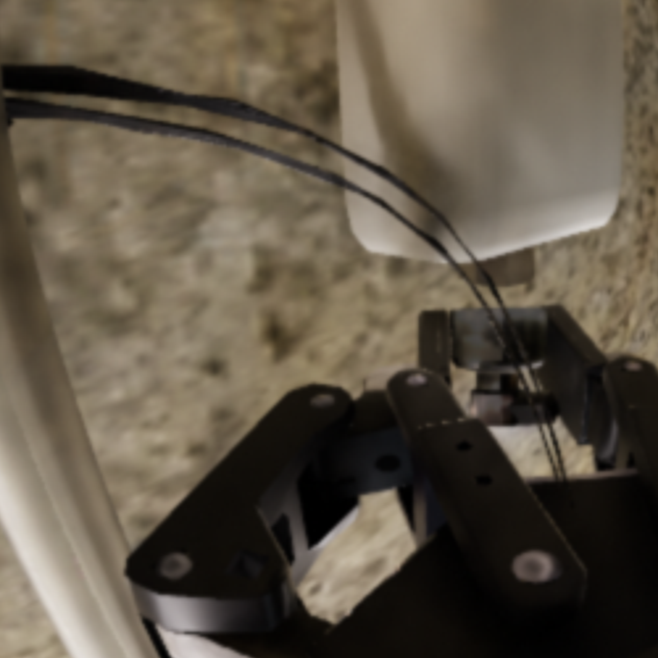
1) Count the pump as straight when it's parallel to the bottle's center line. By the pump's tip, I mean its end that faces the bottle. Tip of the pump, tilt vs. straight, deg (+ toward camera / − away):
-18°
